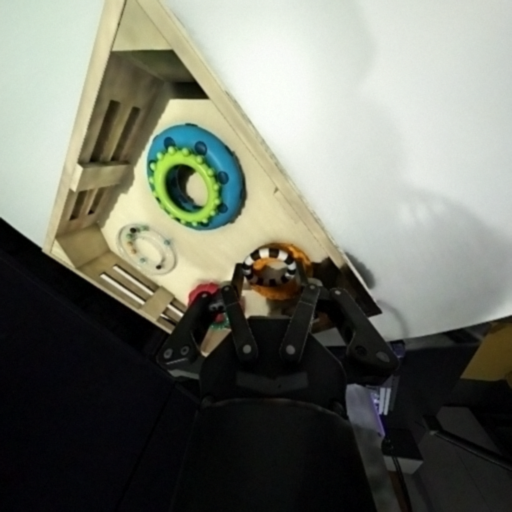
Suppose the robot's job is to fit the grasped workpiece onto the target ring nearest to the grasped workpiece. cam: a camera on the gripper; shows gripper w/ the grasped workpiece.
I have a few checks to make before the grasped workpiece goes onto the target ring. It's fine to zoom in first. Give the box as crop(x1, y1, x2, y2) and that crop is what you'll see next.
crop(190, 140, 370, 320)
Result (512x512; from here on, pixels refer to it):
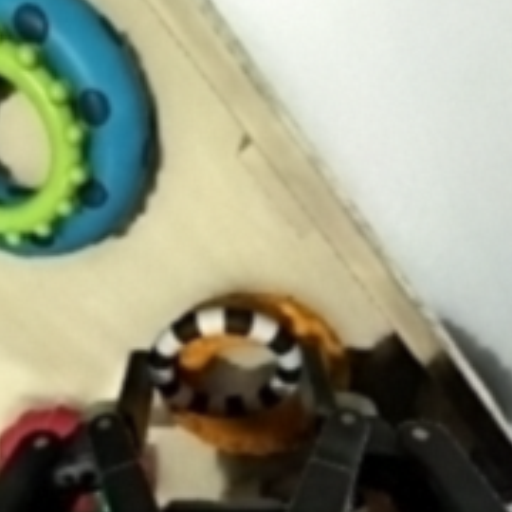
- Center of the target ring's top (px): (248, 395)
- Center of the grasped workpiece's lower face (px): (224, 358)
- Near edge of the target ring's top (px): (258, 321)
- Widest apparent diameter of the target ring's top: 175 px
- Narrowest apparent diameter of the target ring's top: 134 px
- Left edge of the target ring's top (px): (162, 384)
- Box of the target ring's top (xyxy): [163, 321, 338, 456]
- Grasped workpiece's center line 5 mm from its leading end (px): (224, 368)
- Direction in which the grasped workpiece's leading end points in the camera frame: [0.04, -0.70, 0.72]
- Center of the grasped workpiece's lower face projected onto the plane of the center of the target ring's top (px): (226, 347)
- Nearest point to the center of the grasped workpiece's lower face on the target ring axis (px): (247, 407)
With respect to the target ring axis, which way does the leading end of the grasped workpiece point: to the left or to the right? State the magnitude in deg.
7° left
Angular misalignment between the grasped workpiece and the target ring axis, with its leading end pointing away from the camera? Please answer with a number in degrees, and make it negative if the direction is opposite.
-11
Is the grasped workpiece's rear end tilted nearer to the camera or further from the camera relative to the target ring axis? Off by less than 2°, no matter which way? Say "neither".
Further
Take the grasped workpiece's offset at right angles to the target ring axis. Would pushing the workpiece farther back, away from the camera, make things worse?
No
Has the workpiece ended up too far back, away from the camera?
No
